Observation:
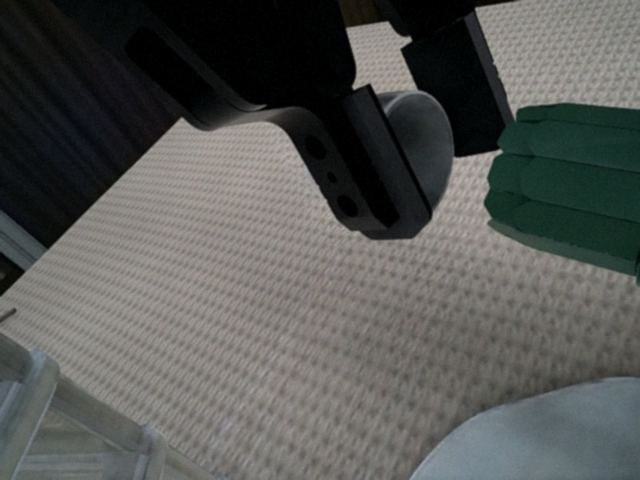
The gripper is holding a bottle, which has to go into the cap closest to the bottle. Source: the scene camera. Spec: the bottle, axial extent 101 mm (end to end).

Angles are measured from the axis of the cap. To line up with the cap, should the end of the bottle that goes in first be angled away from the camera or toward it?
away

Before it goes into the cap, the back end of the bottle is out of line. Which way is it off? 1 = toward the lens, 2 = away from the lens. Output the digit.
2

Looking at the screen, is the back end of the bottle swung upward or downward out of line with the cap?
downward

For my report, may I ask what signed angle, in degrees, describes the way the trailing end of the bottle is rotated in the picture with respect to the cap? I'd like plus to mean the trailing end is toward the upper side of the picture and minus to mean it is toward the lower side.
-7°

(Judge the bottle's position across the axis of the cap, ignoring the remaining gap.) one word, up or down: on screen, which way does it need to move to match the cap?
up

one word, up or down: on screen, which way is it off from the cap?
down

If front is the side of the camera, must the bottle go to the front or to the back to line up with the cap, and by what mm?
To the back, 2 mm.

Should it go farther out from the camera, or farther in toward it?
Farther out from the camera, 2 mm.
